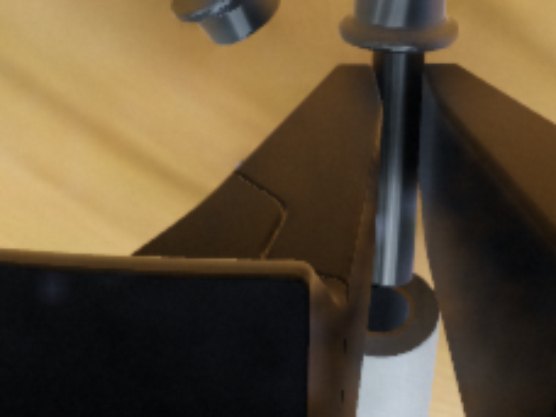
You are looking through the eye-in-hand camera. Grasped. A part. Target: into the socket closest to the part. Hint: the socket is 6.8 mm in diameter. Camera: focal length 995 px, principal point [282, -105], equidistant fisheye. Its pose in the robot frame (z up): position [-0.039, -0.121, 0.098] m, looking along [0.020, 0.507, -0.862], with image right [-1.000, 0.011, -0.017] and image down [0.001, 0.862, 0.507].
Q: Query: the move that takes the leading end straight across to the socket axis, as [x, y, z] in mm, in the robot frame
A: [0.9, 0.0, 1.4]
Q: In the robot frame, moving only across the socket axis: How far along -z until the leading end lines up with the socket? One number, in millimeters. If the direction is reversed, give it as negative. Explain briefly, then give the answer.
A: Move right ≈ -0.8 mm, along [-1.00, -0.04, 0.08]
Move farther from the camera ≈ -1.5 mm, along [-0.08, 0.00, -1.00]
z: -0.8 × 0.08 + -1.5 × -1.0 = 1.4 mm
Final answer: -1.4
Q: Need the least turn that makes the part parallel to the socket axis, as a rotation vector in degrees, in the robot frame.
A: [-21, -1, 2]
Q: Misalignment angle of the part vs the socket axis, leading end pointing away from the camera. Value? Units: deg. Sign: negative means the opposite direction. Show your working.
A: If it were straight, the part would be seen about 38° from end-on
It's seen about 58° from end-on
Its back end leans 58 - 38 = 20° farther from the camera, so its leading end points closer to the camera
Final answer: -20
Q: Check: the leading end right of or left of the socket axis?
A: right
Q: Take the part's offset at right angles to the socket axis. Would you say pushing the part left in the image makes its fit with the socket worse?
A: No
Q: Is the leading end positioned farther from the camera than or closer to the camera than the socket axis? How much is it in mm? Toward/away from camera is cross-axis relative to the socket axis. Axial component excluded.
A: farther, 1.5 mm
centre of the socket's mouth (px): [380, 309]
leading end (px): [388, 276]
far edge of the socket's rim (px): [381, 286]
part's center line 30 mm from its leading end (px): [399, 35]
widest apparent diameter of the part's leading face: 49 px
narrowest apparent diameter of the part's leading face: 25 px
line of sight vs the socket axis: 36 degrees
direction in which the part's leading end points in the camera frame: [0.00, 0.99, 0.17]
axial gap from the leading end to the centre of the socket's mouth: 4.8 mm
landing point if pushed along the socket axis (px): [387, 299]
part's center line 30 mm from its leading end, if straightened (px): [395, 88]
